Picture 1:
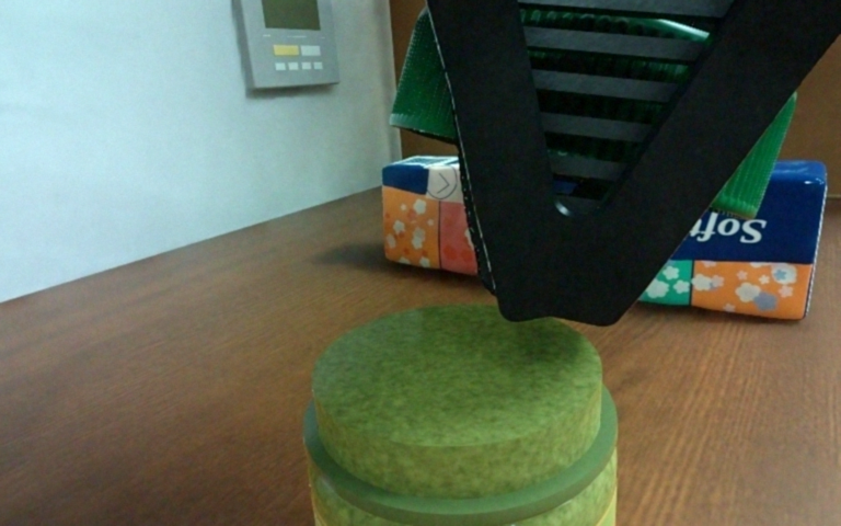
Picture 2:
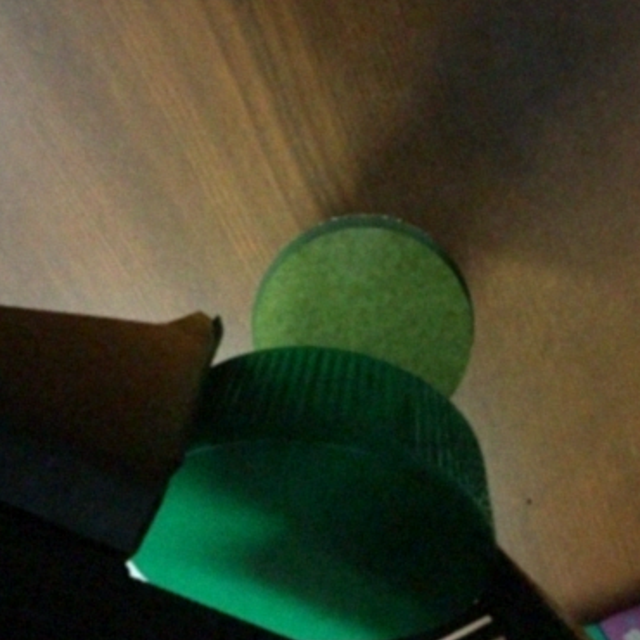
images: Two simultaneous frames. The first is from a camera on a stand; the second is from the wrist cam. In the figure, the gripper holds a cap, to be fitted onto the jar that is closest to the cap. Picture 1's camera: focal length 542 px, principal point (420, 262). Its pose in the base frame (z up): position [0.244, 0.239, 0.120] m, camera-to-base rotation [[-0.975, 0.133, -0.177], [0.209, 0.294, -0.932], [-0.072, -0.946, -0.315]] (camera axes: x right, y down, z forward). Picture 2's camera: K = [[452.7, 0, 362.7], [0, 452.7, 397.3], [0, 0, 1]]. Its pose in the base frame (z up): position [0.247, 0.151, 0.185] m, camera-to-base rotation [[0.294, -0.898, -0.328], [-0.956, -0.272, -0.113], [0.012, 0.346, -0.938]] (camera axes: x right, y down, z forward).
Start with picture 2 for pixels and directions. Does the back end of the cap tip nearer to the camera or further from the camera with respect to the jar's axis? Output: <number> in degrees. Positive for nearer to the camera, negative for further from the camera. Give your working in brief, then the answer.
If it were straight, the cap would be seen about 31° from end-on
It's seen about 50° from end-on
Its back end leans 50 - 31 = 19° further from the camera, so its leading end points nearer to the camera
Answer: -19
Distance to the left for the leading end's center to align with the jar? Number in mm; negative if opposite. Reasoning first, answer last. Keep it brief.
Leading end at (321, 478), jar at (364, 343)
Gap along the axis ≈ 36.9 mm
Pushed straight on, it lands at (330, 411)
Its miss has a component of 29.2 px to the left
Scale that way ≈ 3.61 px/mm
Offset = 29.2 / 3.61 = 8.1 mm
Answer: -8.1
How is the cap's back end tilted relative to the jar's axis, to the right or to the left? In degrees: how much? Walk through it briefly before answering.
Leading end at (321, 478)
20 mm back along its center line: (307, 567)
If it were straight, that would be at (312, 539)
The difference has a component of 4.5 px to the left
At about 5.89 px/mm, that's 4.5 / 5.89 = 0.8 mm
Its back end leans asin(0.8 / 20) = 2° that way, so its leading end points to the right
Answer: 2 deg left
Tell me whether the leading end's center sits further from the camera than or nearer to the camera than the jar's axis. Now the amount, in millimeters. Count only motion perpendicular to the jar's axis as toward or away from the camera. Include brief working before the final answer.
Picture 2: leading end at (321, 478), jar at (364, 343)
Picture 1: leading end at (558, 170), jar at (453, 356)
Let g be the gap along the axis, d the offset away from picture 2's camera, and s the offset to the right in picture 2
s ≈ -8.1 mm
In picture 2 it looks 27.1 mm out along the axis: 0.23 g + 0.96 d + 0.14 s = 27.1
In picture 1 it looks 33.4 mm out along the axis: 0.88 g + 0.21 d + 0.42 s = 33.4
Solving: g = 36.9 mm, d = 20.6 mm
Answer: 20.6 mm further
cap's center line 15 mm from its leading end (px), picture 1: (584, 90)
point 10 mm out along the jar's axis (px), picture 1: (450, 312)
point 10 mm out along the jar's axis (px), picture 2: (365, 353)
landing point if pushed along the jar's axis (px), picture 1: (557, 346)
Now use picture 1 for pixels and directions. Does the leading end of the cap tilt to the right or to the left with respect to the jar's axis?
left
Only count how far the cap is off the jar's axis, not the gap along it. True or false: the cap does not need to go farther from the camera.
True
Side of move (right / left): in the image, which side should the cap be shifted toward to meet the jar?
Left
